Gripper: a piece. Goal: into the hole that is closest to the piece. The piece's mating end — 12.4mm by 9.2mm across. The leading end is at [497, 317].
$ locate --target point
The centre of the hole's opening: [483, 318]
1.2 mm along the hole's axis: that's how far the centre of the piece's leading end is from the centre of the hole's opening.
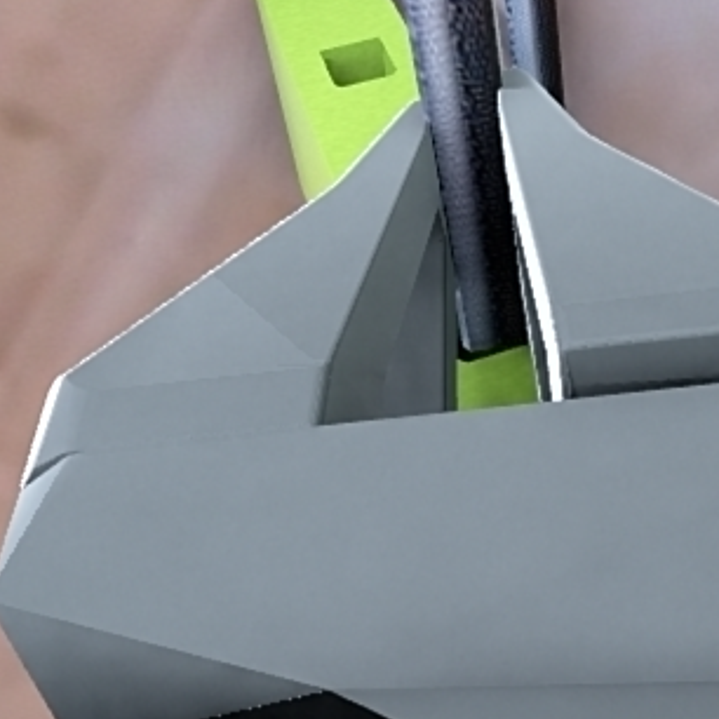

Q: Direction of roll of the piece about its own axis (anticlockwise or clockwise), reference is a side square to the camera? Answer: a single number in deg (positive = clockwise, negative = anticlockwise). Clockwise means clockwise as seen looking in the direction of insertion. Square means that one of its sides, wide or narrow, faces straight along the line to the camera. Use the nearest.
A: 4.0
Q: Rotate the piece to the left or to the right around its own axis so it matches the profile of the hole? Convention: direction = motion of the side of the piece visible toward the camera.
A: Right
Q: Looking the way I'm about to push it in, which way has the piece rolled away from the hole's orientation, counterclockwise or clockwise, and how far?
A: Clockwise, 16.5°.
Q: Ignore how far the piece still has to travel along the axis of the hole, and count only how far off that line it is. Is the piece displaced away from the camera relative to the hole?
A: No
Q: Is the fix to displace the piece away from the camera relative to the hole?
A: Yes
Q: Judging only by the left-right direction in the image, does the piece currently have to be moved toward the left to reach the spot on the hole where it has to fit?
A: Yes
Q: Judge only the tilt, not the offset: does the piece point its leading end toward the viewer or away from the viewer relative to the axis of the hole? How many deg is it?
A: Away, 1.5°
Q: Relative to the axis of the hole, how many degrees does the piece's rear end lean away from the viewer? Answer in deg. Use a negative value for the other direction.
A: -1.5
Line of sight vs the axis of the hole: 48.4°
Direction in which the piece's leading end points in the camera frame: [0.08, 0.78, 0.62]
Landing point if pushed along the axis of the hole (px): [498, 323]
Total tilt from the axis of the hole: 1.6°
